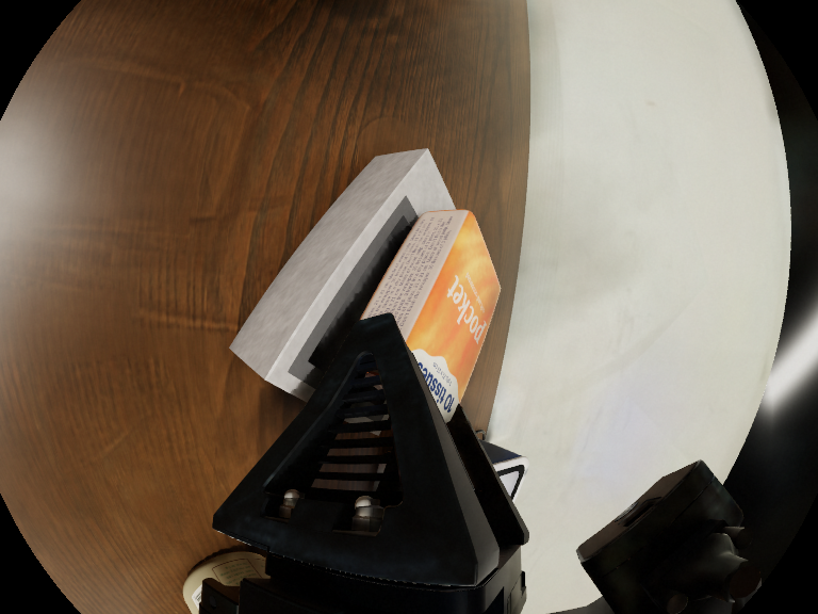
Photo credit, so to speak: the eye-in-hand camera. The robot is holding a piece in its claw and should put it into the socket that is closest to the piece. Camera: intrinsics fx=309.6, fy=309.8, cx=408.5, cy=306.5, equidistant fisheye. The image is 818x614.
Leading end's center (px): (409, 313)
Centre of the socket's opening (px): (390, 317)
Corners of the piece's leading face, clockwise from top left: (416, 214), (455, 285), (401, 405), (334, 358)
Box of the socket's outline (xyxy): [306, 214, 445, 408]
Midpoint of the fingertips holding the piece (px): (409, 358)
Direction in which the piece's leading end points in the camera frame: [-0.81, -0.13, 0.58]
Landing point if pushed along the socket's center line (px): (392, 309)
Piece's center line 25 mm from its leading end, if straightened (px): (459, 326)
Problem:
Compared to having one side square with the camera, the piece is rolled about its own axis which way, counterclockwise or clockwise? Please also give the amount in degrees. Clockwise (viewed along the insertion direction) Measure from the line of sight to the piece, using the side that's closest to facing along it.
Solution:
Clockwise, 27.0 degrees
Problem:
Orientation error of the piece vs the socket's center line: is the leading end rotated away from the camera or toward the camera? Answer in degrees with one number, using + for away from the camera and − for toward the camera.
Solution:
-0.9
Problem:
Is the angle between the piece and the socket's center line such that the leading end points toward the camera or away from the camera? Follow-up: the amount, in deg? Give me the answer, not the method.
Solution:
Toward, 0.9 degrees
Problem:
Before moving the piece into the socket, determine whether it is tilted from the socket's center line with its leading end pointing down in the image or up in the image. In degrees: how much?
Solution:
Down, 3.9 degrees
